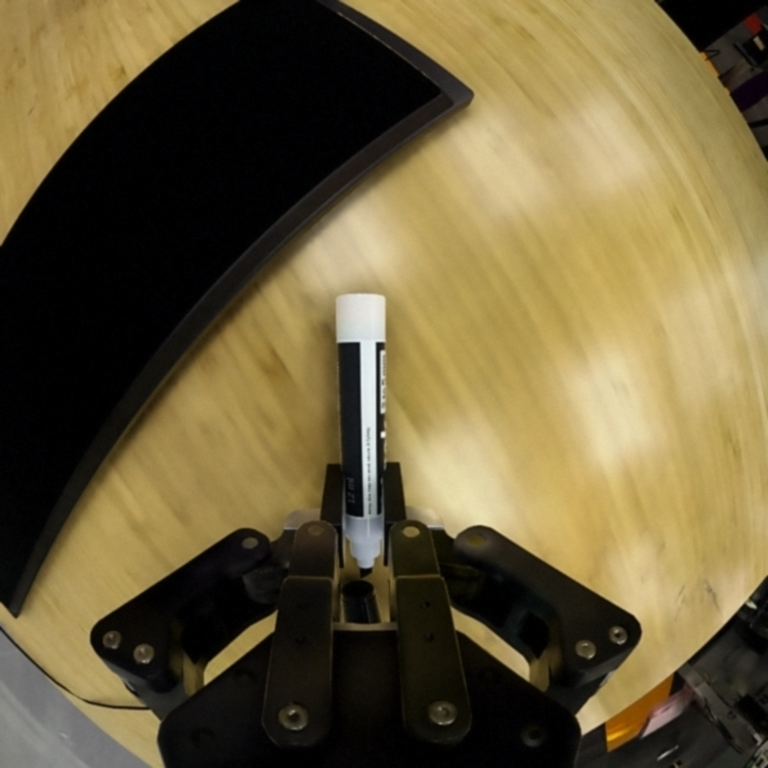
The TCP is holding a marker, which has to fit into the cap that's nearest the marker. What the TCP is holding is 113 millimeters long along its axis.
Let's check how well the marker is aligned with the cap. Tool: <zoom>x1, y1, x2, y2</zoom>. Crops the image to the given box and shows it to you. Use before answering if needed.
<zoom>300, 510, 430, 640</zoom>
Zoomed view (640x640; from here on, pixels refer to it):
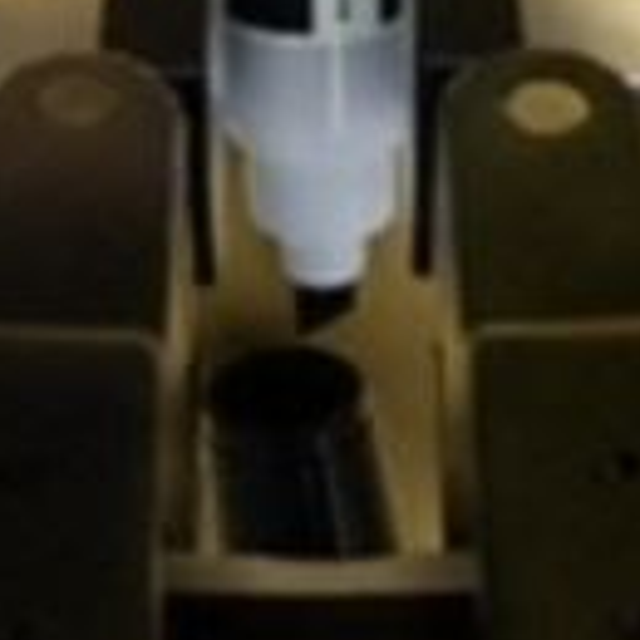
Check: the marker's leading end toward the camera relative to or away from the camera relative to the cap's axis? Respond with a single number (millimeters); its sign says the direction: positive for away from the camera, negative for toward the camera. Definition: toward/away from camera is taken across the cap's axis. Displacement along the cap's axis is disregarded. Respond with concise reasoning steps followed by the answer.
Leading end at (316, 331), cap at (282, 389)
Gap along the axis ≈ 10.1 mm
Pushed straight in, it lands at (329, 419)
Its miss has a component of 36.5 px toward the camera
Scale that way ≈ 6.46 px/mm
Offset = 36.5 / 6.46 = 5.7 mm
Answer: -5.7
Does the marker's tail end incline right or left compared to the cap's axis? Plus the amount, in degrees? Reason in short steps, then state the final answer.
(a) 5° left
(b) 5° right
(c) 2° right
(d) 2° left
Leading end at (316, 331)
20 mm back along its center line: (309, 133)
If it were straight, that would be at (288, 136)
The difference has a component of 20.9 px right
At about 12.27 px/mm, that's 20.9 / 12.27 = 1.7 mm
Its tail end leans asin(1.7 / 20) = 5° that way, so its leading end points left
Answer: b
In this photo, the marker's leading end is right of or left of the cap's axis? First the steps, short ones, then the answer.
Leading end at (316, 331), cap at (282, 389)
Gap along the axis ≈ 10.1 mm
Pushed straight in, it lands at (329, 419)
Its miss has a component of 41.9 px right
Scale that way ≈ 11.21 px/mm
Offset = 41.9 / 11.21 = 3.7 mm
Answer: Right
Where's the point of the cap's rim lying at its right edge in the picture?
(353, 379)
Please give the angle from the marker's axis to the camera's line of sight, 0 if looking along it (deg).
55°
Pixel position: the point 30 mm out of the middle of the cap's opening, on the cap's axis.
(239, 110)
